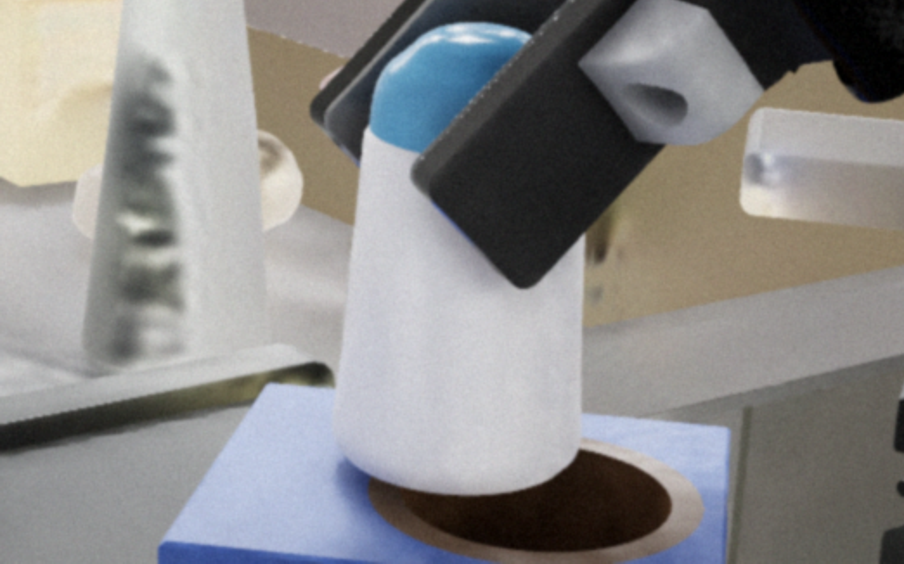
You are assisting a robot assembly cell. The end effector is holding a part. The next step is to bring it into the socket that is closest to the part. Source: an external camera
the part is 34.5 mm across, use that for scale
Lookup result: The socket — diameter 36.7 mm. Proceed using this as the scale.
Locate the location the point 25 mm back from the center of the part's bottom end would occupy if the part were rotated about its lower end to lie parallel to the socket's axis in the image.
(465, 279)

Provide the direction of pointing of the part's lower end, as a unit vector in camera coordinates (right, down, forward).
[-0.08, 0.95, 0.29]

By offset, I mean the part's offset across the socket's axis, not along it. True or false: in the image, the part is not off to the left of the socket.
False

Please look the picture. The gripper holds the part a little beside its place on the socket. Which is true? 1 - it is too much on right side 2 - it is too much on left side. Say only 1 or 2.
2

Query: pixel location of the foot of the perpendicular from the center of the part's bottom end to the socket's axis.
(537, 480)

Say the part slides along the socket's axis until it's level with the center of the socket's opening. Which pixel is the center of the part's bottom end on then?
(454, 464)

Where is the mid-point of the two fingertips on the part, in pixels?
(407, 201)

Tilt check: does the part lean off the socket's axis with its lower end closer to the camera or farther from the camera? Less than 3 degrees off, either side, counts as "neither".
neither

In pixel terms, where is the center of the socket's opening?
(536, 494)

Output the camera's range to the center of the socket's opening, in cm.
28.2 cm

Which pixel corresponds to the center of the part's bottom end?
(455, 450)

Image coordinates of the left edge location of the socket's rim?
(400, 485)

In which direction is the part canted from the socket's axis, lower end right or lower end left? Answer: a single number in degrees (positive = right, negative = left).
0

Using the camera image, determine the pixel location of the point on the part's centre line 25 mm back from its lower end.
(466, 280)

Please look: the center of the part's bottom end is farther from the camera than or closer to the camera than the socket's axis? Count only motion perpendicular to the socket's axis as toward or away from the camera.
farther

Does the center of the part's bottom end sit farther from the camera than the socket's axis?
yes
